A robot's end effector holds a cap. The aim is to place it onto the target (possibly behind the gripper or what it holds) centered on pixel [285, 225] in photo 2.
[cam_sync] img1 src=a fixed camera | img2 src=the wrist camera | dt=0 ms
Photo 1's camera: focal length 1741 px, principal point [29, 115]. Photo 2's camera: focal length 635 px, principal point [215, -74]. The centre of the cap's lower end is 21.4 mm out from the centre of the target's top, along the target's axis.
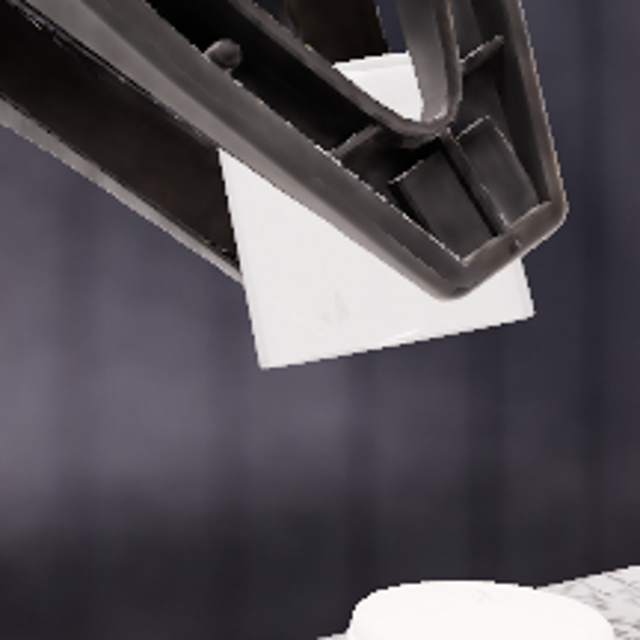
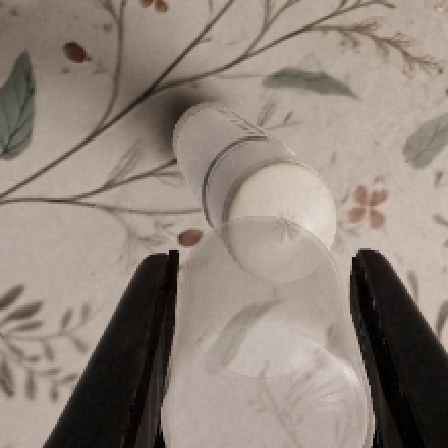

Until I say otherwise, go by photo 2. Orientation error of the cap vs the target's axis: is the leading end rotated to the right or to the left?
right
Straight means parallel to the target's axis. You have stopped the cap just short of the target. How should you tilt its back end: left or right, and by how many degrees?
Right, 12°
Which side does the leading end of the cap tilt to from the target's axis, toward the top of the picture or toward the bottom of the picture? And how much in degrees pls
up, 9 degrees
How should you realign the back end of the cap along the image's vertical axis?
Tilt it up
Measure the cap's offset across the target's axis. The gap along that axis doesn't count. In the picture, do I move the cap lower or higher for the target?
Move it higher in the picture.
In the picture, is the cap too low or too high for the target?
It's too low in the picture.
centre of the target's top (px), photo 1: [480, 595]
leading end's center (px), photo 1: [396, 342]
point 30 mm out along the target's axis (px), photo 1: [479, 259]
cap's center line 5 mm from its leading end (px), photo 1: [384, 290]
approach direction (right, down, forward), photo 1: [0.00, 1.00, 0.00]
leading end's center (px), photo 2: [260, 297]
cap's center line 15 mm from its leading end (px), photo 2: [264, 364]
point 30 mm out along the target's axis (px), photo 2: [341, 289]
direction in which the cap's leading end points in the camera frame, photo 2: [0.04, 0.00, 1.00]
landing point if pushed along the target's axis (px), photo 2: [233, 250]
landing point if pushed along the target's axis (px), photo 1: [396, 568]
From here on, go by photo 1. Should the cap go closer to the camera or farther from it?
Closer
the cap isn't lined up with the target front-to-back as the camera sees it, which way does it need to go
forward, toward the camera
